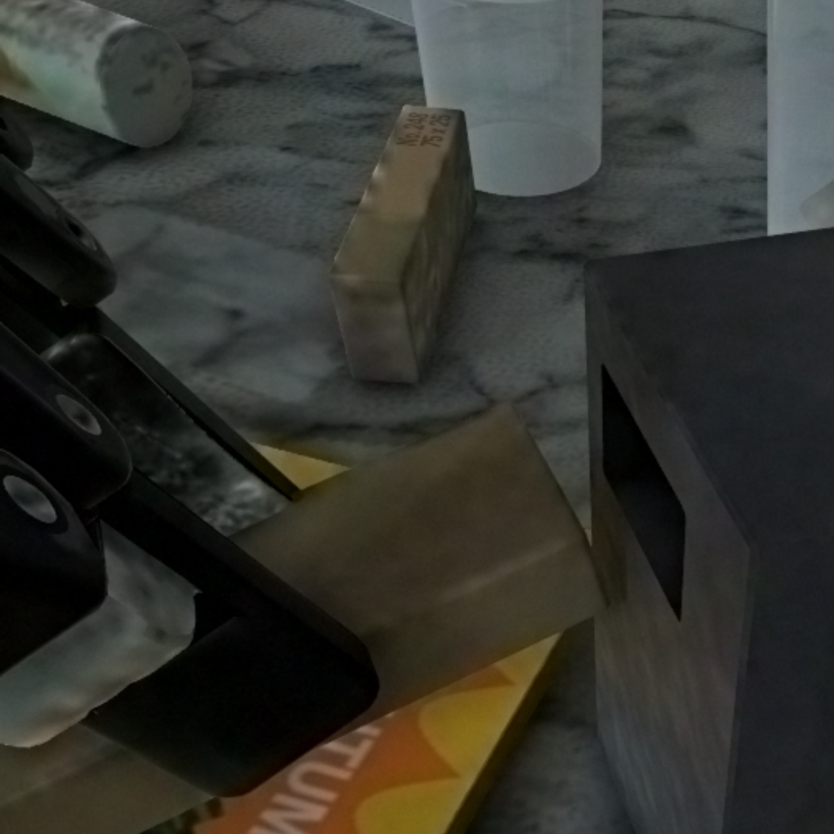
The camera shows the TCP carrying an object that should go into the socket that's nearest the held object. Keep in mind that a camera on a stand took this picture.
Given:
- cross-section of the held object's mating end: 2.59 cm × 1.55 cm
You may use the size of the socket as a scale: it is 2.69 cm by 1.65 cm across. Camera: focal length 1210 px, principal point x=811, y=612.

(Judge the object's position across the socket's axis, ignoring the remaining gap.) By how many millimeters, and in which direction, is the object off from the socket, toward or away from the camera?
20.6 mm away from the camera
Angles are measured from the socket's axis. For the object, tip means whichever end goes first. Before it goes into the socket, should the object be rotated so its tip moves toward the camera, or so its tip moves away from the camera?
It should be rotated so its tip moves away from the camera.
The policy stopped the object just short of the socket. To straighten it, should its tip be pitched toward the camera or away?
Its tip should be pitched away from the camera.
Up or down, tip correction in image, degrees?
Down 11.8°
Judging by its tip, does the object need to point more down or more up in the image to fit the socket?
down
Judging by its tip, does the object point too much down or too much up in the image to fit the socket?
up
